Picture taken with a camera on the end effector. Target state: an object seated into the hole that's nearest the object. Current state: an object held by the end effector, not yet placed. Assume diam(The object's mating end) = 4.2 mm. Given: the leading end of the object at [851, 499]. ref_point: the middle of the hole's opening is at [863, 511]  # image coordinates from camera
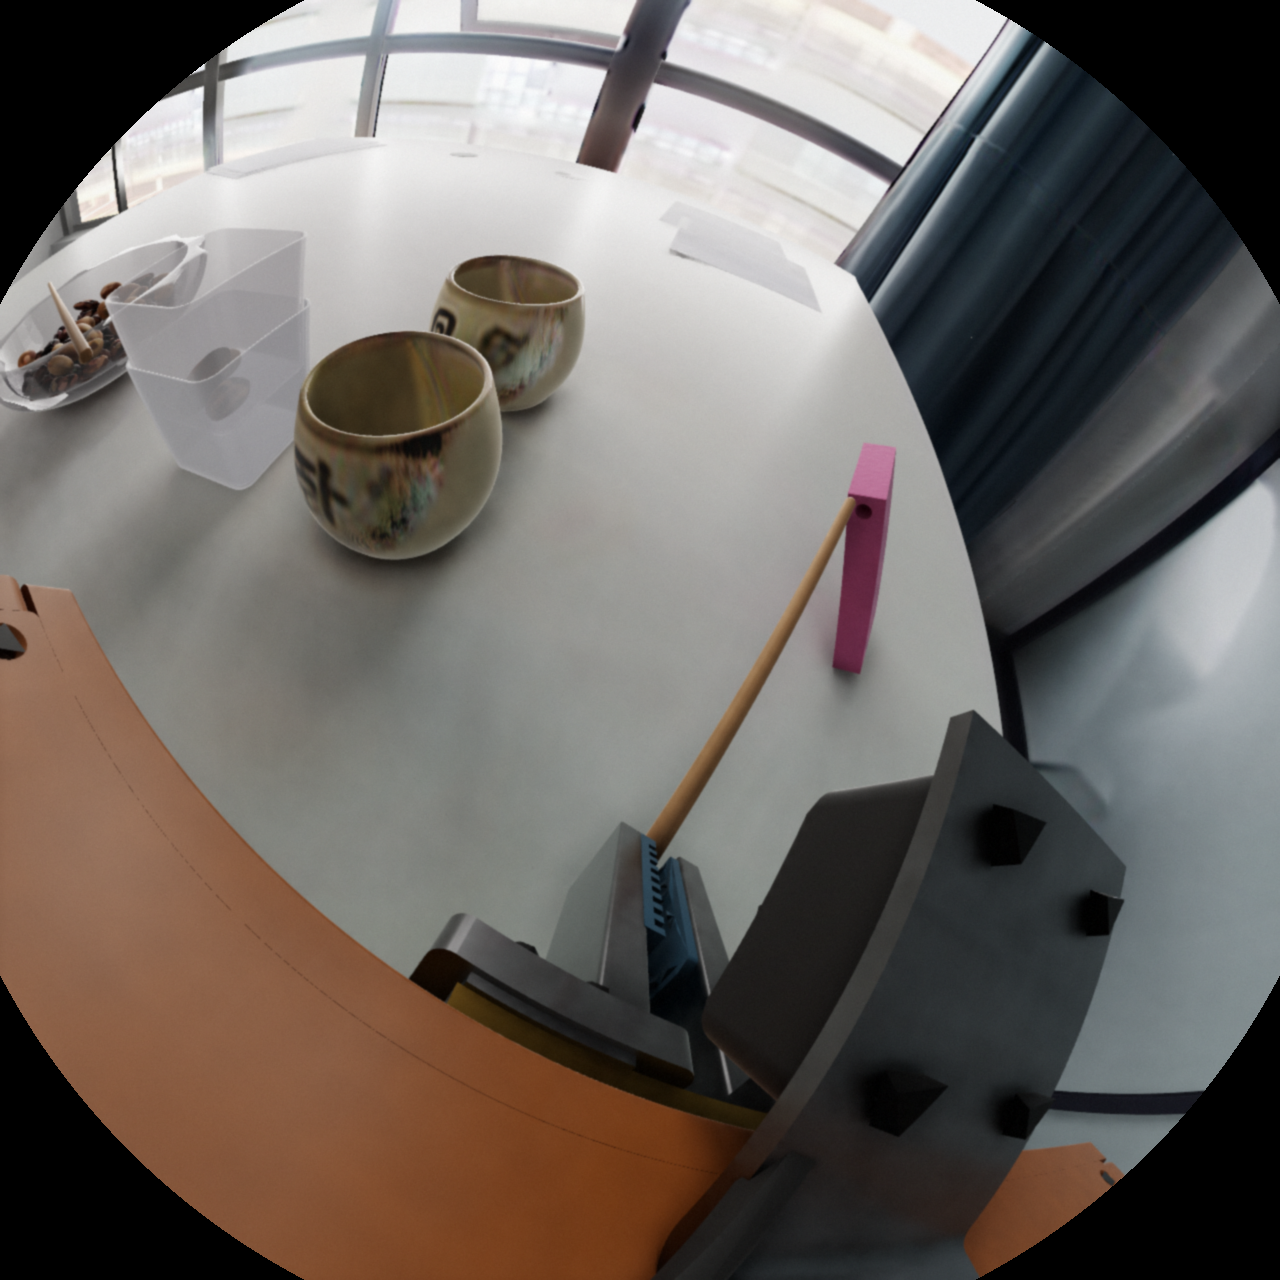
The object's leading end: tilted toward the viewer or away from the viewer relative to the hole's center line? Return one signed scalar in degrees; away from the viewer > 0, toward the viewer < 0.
-16
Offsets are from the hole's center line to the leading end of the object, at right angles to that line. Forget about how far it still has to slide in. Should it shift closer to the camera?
No
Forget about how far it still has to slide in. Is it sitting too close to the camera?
Yes
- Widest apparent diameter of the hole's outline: 17 px
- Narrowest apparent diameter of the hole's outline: 14 px
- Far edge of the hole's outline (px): [861, 518]
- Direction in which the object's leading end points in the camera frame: [0.54, -0.79, 0.27]
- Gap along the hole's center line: 4.6 mm
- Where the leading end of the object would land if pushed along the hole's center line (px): [853, 492]
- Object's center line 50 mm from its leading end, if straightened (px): [818, 598]
